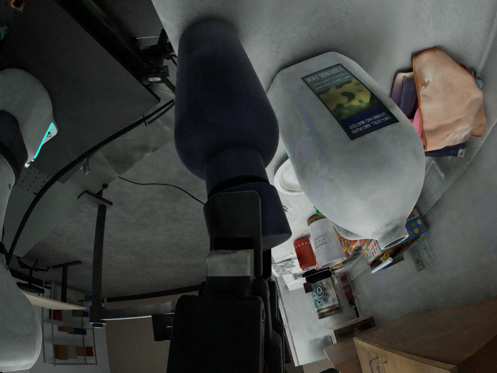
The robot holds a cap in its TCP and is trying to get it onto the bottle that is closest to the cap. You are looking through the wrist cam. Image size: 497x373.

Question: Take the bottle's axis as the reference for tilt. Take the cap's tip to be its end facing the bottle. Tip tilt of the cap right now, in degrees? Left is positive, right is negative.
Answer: +3°

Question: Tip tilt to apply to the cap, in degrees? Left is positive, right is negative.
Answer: -3°

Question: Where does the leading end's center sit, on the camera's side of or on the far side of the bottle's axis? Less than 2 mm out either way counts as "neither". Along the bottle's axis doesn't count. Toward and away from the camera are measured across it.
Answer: neither

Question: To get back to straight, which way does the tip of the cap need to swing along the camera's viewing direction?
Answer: Away from the camera

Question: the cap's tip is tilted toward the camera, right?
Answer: yes

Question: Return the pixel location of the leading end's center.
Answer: (240, 200)

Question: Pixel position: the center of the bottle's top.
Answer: (239, 194)

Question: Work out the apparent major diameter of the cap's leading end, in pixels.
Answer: 76 px

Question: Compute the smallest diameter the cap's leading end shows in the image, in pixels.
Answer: 29 px

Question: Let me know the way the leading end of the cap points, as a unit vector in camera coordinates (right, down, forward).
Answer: [-0.27, -0.87, 0.42]

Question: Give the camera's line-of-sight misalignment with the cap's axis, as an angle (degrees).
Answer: 68 degrees

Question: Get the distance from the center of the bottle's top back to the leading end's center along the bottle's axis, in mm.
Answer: 4.1 mm

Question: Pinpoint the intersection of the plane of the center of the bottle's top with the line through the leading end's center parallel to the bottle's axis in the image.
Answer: (238, 194)
